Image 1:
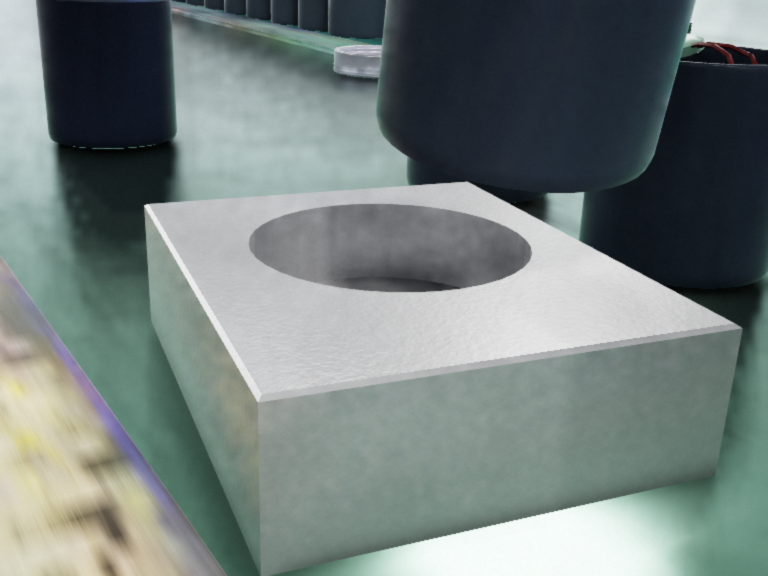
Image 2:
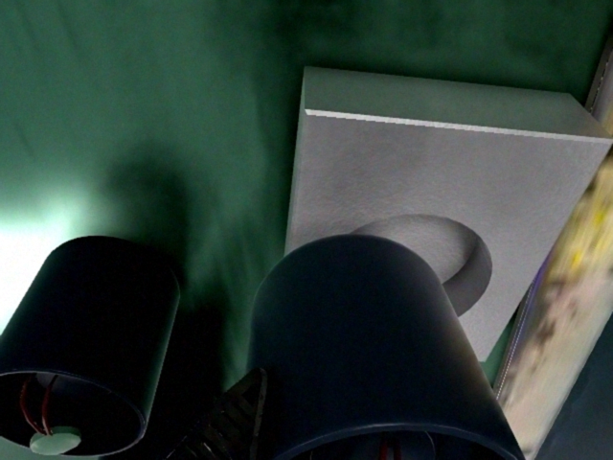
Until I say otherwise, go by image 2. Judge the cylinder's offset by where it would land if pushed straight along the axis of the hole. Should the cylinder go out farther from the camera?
Yes

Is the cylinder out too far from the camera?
No

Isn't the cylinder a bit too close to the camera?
Yes

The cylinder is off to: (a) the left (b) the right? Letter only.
a

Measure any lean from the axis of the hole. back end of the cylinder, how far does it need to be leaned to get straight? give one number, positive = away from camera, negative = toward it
+11°

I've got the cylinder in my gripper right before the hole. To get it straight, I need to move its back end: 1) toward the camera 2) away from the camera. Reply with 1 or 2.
2

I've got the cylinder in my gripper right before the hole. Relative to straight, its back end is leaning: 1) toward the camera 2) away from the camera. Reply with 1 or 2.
1

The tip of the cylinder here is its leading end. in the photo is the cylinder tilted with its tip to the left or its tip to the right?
left
